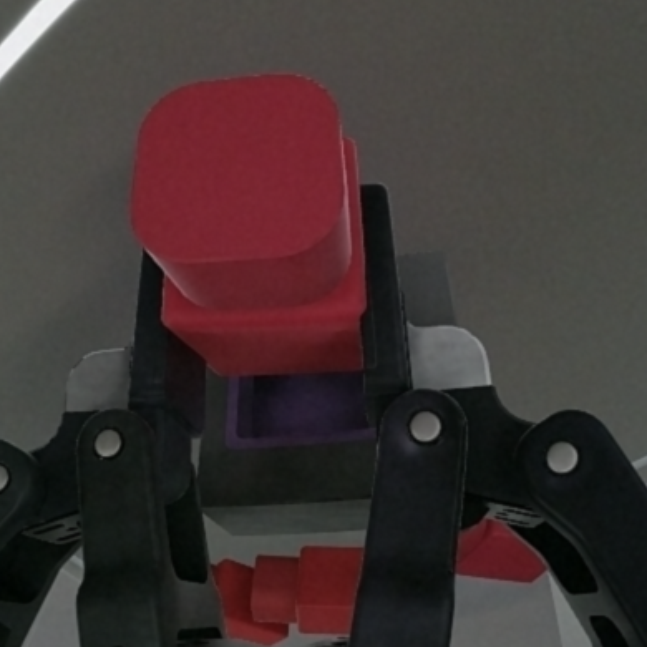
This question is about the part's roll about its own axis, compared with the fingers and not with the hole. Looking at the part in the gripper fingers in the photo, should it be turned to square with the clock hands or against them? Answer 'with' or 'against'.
against
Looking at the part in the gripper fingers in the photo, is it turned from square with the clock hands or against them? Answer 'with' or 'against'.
with
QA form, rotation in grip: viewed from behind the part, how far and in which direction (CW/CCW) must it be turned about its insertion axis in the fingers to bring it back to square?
1.6° CCW
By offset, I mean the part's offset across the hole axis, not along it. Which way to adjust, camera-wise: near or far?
Near.
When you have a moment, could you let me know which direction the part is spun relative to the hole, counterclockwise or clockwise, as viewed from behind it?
Clockwise
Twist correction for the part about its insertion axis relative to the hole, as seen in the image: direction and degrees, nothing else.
counterclockwise 1.5°
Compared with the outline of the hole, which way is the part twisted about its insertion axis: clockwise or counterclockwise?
It's twisted clockwise.
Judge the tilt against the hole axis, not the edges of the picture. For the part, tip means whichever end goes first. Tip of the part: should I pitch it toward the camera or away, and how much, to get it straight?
Toward, 16.3°
